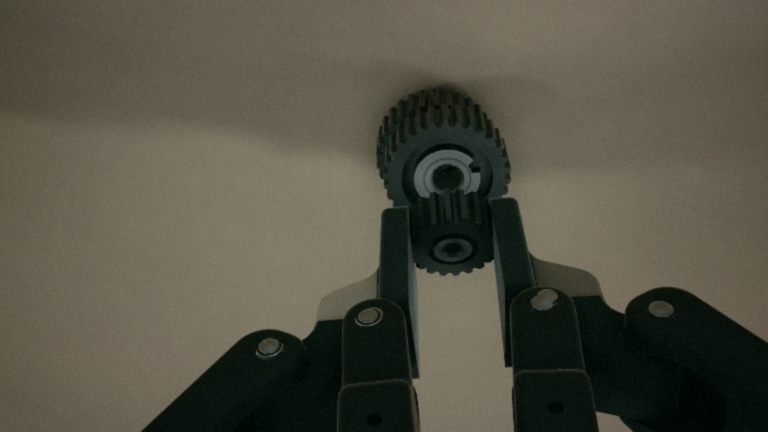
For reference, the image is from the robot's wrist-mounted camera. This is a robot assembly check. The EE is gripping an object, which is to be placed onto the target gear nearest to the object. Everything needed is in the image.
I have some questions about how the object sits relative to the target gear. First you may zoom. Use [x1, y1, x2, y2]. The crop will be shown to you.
[320, 80, 540, 300]
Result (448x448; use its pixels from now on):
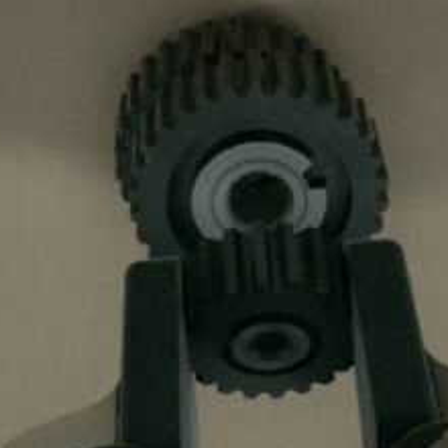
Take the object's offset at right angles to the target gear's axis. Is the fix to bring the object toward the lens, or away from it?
Toward the lens, 3 mm.
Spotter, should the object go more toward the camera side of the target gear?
Yes
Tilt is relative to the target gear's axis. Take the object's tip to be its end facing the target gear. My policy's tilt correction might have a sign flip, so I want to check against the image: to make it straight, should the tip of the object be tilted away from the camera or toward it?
The tip should be tilted away from the camera.
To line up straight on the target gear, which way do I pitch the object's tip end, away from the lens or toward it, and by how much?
Away from the lens, 19°
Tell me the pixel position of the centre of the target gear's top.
(258, 201)
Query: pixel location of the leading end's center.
(265, 281)
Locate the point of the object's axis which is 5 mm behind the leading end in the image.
(268, 314)
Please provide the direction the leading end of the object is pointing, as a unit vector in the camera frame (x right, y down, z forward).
[-0.02, -0.77, 0.64]
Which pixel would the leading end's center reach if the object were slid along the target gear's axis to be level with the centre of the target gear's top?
(260, 224)
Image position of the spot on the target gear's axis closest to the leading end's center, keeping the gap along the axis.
(263, 257)
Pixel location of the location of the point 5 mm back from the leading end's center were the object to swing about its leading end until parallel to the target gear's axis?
(267, 304)
